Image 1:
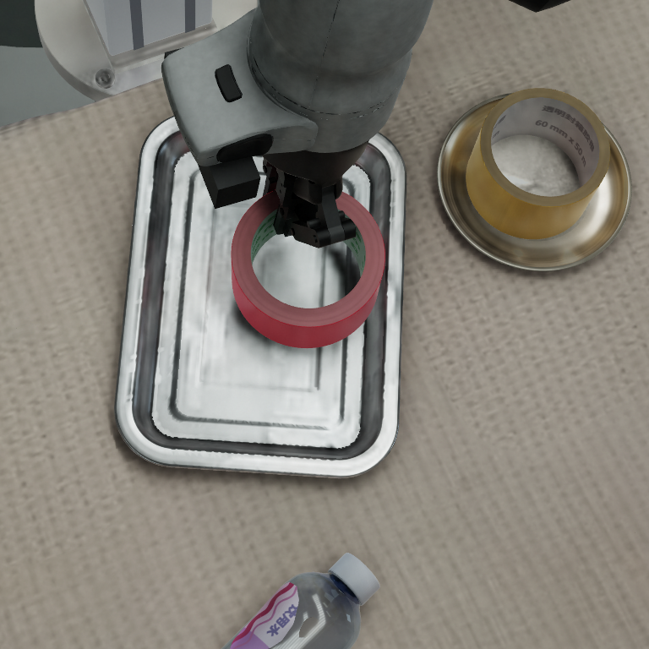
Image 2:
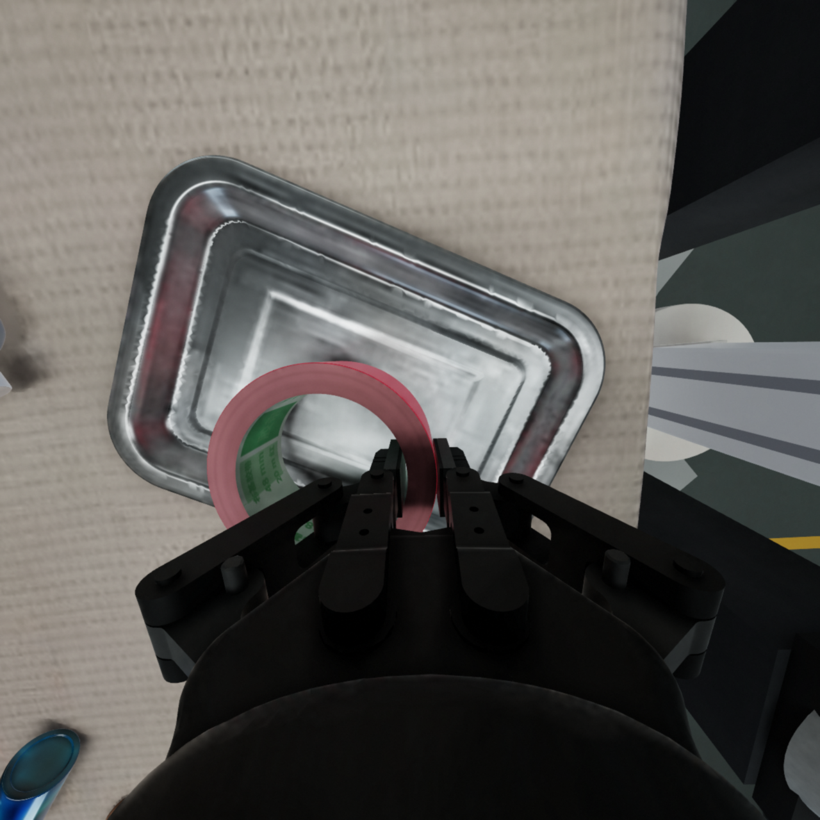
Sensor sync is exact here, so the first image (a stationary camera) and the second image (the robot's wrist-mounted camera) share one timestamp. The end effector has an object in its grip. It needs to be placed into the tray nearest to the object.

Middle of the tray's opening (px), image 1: [266, 286]
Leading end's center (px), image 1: [305, 278]
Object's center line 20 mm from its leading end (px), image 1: [306, 267]
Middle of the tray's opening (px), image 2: [349, 401]
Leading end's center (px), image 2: [345, 448]
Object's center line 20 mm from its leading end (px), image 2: [336, 460]
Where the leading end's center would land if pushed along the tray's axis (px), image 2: [346, 447]
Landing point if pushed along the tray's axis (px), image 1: [305, 279]
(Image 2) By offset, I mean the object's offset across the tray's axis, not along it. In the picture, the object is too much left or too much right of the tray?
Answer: Too much left
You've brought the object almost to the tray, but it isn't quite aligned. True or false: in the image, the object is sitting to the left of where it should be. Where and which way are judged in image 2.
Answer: True
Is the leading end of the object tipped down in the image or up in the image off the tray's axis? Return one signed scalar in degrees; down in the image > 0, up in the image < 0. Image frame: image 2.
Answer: 2
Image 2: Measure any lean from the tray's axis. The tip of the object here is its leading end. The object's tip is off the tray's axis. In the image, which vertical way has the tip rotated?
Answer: Down
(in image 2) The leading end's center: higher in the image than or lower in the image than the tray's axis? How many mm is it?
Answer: 27 mm lower
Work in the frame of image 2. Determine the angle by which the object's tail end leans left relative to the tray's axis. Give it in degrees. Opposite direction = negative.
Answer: 1
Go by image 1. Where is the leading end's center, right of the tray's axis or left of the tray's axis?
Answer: Right
